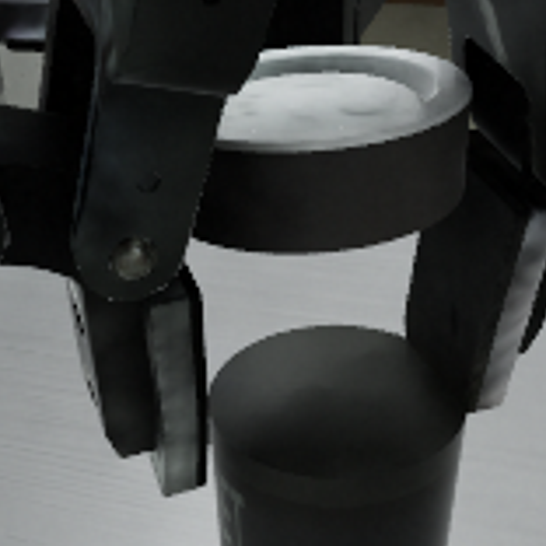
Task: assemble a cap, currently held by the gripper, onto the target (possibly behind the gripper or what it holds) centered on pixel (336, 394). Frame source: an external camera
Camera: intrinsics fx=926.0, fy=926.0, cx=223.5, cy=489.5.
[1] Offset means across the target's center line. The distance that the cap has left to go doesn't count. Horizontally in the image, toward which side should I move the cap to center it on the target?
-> The right.
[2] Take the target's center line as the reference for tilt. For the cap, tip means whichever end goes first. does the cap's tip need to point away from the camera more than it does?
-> yes
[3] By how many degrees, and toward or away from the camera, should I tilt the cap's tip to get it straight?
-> 3 degrees, away from the camera.
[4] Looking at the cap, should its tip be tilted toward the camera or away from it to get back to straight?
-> away
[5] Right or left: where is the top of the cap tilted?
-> left
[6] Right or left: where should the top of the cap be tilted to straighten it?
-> right
